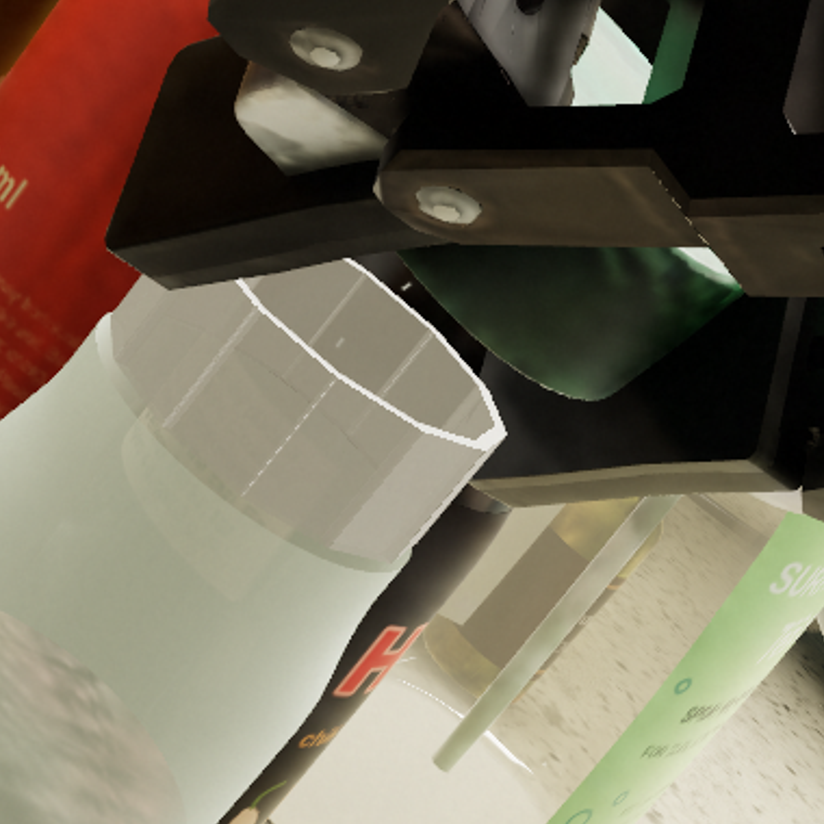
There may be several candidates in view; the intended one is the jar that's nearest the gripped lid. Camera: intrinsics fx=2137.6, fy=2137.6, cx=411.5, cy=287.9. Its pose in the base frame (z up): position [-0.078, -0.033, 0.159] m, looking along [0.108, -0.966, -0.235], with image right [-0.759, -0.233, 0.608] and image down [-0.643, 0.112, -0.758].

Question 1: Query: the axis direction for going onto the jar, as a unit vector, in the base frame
[0.00, 0.00, -1.00]
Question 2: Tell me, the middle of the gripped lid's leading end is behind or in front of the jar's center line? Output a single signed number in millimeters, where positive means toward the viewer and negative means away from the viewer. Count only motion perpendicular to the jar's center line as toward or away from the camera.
2
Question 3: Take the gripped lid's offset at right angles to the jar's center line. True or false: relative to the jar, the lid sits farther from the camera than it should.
False
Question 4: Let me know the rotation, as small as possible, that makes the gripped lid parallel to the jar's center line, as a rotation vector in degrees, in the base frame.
[8, 12, 0]
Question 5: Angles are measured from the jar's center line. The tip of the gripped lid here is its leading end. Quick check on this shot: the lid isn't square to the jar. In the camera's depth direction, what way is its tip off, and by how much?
Away from the camera, 9°
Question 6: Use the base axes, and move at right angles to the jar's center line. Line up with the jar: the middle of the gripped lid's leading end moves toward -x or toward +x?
+x
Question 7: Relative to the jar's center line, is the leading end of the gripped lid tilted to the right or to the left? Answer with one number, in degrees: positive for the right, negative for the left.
-11
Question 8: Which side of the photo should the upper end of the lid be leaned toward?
The left.
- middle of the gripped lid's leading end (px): [467, 213]
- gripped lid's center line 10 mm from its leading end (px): [549, 146]
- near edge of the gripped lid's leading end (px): [407, 278]
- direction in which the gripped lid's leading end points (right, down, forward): [-0.71, 0.59, 0.38]
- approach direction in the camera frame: [-0.61, 0.76, 0.23]
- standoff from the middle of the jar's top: 15 mm
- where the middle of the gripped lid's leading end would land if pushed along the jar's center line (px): [367, 339]
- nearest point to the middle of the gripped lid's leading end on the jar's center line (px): [453, 195]
